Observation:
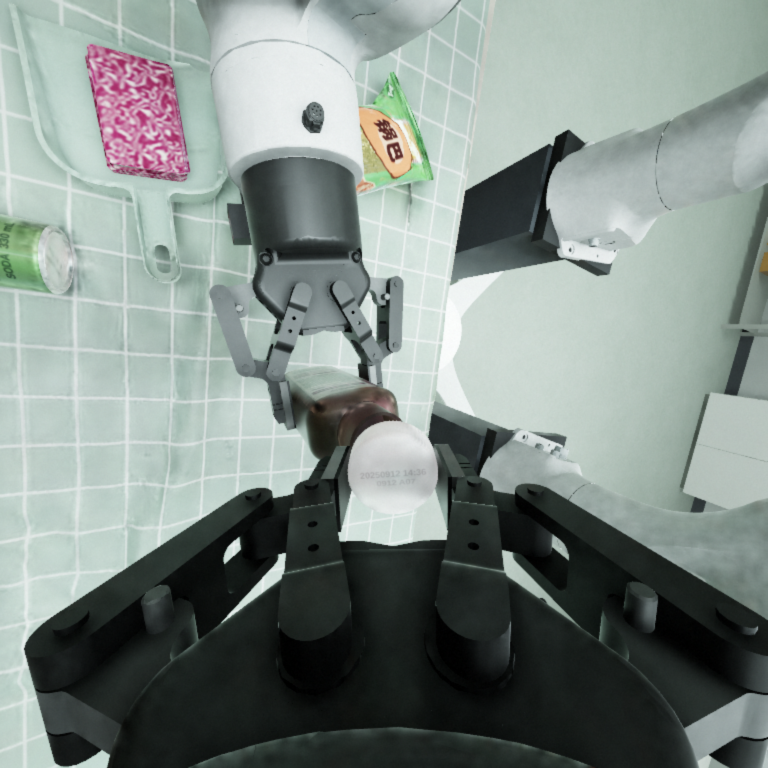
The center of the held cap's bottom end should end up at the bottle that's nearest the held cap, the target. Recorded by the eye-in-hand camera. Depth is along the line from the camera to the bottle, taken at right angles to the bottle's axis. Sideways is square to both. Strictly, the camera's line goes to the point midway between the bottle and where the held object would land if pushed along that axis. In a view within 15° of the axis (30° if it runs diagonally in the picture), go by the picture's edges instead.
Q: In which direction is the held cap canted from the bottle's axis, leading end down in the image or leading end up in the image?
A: Up
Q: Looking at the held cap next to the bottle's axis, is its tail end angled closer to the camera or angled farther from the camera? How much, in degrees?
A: 17° closer
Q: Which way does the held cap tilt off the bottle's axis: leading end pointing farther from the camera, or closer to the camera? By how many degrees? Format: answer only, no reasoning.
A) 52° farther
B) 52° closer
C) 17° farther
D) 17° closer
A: C
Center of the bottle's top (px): (379, 443)
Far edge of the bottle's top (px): (399, 459)
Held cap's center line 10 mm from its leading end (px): (392, 470)
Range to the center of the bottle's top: 16.9 cm
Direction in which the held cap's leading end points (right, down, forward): [0.02, -0.26, 0.97]
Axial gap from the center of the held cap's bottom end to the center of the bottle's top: 15.8 mm
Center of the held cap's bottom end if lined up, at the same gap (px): (393, 454)
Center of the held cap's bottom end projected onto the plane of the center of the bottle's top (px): (378, 448)
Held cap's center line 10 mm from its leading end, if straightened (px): (402, 468)
